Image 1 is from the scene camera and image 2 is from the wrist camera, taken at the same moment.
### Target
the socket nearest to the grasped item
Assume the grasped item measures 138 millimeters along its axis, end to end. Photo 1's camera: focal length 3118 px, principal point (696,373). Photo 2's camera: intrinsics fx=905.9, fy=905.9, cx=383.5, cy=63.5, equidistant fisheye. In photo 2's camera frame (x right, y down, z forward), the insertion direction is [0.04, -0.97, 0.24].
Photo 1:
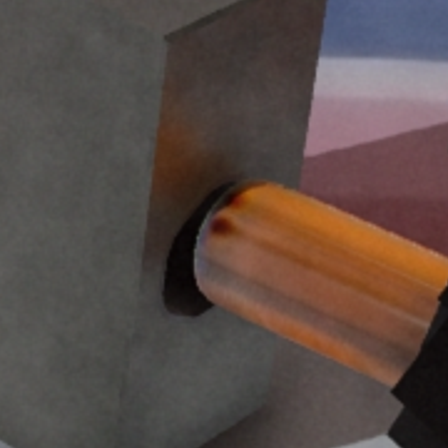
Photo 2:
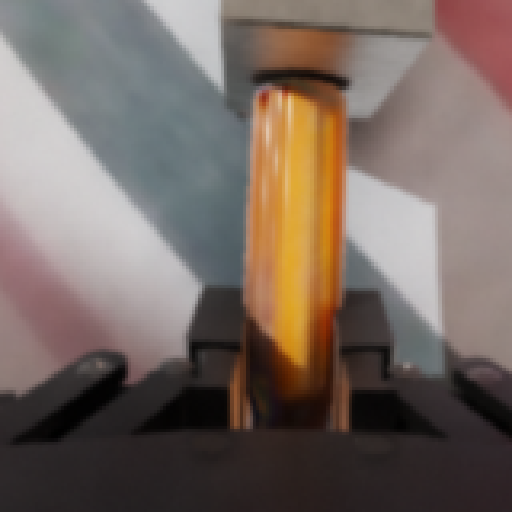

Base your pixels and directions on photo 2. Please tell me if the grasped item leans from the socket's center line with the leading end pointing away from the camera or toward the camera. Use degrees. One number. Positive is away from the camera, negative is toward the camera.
4
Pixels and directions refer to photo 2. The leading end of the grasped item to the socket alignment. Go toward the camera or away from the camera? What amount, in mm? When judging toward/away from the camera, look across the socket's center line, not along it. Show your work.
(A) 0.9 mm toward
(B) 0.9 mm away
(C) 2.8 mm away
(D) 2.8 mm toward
Photo 2: leading end at (301,83), socket at (300,81)
Photo 1: leading end at (221,232), socket at (212,250)
Let g be the gap along the axis, d the offset away from photo 2's camera, and s the offset to the right in photo 2
s ≈ 0.1 mm
In photo 2 it looks 0.3 mm out along the axis: 0.98 g + 0.22 d = 0.3
In photo 1 it looks -2.2 mm across the axis (down is positive): 0.75 d - 0.66 s = -2.2
Solving: g = 0.9 mm, d = -2.8 mm
Final answer: C
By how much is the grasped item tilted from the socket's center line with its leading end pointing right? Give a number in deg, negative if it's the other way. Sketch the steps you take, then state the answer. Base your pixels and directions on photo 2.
Leading end at (301,83)
50 mm back along its center line: (290,411)
If it were straight, that would be at (284,408)
The difference has a component of 5.5 px right
At about 6.77 px/mm, that's 5.5 / 6.77 = 0.8 mm
Its tail end leans asin(0.8 / 50) = 1° that way, so its leading end points left
Final answer: -1
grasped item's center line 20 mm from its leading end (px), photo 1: (373,300)
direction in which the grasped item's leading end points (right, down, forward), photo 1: [-0.85, -0.37, 0.37]
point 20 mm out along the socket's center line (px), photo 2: (293,207)
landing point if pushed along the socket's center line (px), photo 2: (301,77)
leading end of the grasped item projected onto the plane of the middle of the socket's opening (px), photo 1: (214,228)
